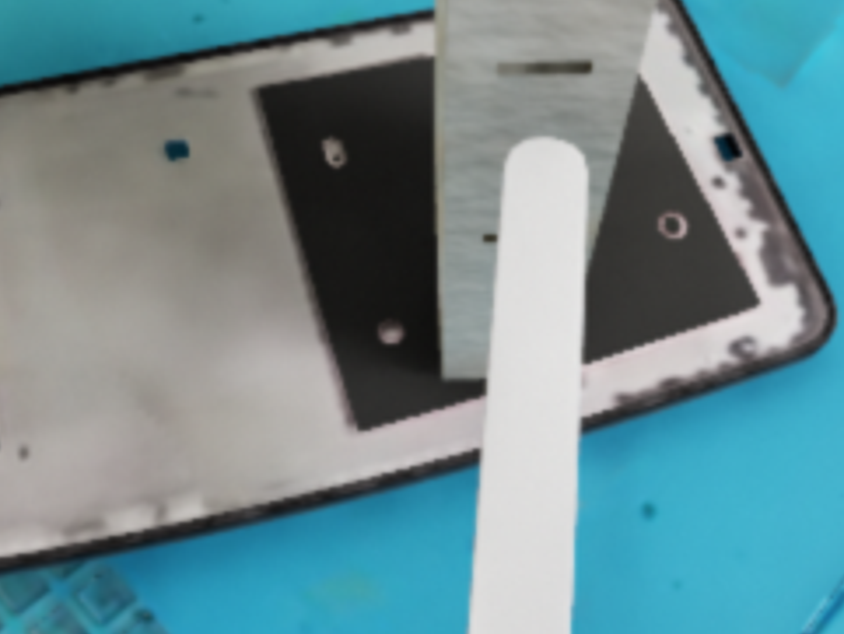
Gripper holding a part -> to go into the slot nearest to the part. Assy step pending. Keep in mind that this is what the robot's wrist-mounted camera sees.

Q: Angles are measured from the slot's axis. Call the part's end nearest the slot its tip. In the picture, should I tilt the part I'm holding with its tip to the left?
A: Yes
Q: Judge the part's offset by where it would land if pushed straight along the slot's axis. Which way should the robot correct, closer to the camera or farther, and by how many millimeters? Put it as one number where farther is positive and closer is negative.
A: -3.8 mm
